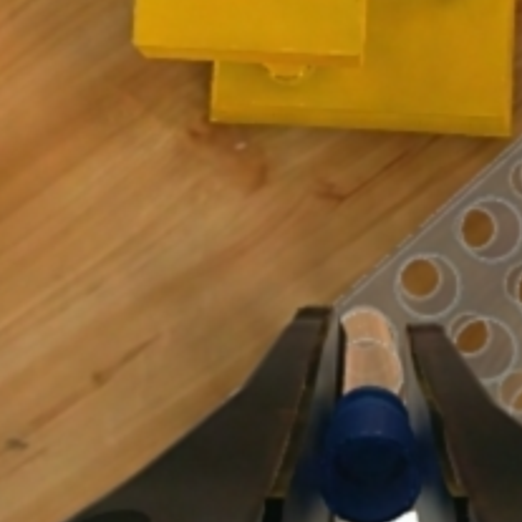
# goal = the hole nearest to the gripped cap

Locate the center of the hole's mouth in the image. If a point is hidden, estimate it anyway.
(366, 373)
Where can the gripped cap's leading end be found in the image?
(370, 416)
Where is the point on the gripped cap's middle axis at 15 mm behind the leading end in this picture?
(369, 474)
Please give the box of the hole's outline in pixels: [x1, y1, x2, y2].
[334, 340, 399, 407]
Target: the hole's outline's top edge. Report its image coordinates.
(366, 340)
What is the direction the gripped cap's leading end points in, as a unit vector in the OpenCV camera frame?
[0.03, -0.19, 0.98]
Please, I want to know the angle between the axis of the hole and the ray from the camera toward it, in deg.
10 deg
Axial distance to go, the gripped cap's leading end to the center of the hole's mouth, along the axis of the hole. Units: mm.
Hard to tell from nearly end-on: roughly 23 to 40 mm. A look from the side would help.
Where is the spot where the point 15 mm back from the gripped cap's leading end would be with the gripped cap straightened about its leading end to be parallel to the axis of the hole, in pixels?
(371, 442)
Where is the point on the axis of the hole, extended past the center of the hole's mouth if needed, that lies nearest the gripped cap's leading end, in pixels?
(367, 406)
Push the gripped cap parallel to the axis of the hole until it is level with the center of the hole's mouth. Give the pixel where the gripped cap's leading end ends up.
(369, 381)
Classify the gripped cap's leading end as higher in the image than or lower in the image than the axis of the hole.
Lower
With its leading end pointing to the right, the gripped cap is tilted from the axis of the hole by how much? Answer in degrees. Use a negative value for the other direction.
1
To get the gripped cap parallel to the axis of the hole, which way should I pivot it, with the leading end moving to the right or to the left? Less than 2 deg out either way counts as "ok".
ok
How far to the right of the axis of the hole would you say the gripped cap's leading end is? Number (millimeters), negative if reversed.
0.4
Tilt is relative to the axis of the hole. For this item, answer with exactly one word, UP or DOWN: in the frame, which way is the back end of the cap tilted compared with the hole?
DOWN
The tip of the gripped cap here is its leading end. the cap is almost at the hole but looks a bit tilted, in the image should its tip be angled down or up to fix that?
its tip should be angled down.
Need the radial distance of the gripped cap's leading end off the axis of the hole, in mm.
1.4 mm
